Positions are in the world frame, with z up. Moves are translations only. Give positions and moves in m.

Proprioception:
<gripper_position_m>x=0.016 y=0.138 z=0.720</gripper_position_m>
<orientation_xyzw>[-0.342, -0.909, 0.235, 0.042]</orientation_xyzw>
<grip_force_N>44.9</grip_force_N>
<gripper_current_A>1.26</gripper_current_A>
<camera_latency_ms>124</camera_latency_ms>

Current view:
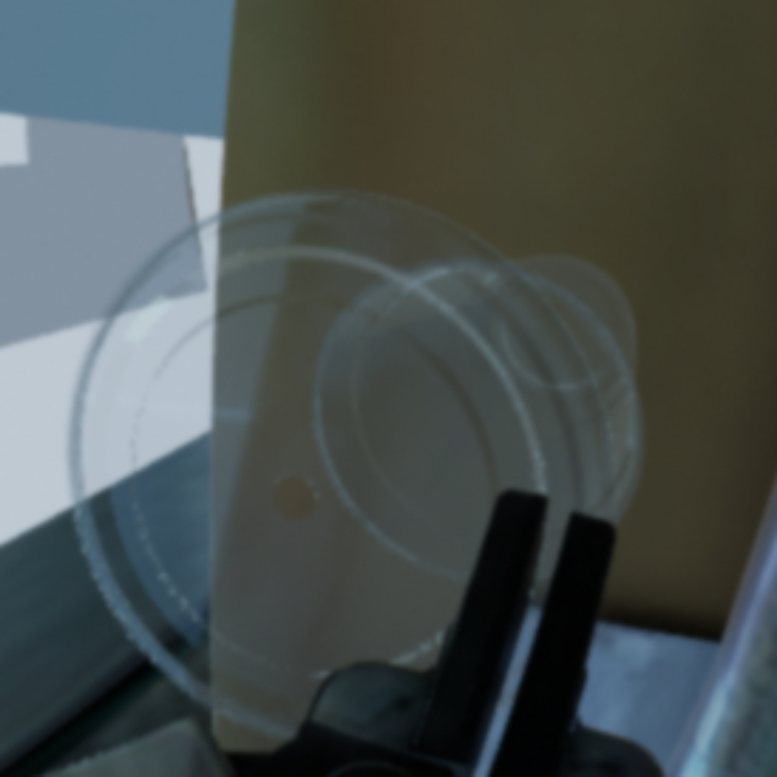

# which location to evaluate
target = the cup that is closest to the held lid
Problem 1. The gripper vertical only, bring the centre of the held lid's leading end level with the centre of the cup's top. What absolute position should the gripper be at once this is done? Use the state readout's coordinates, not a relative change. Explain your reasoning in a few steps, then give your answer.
Now at x=0.016 y=0.138 z=0.720
Move by x=0.000 y=0.000 z=-0.081
x: 0.016 + 0.000 = 0.016
y: 0.138 + 0.000 = 0.138
z: 0.720 - 0.081 = 0.639
Answer: x=0.016 y=0.138 z=0.639
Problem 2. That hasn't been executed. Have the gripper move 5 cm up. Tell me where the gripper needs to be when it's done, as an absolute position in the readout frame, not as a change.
x=0.016 y=0.138 z=0.770
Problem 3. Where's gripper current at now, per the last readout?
1.26 A
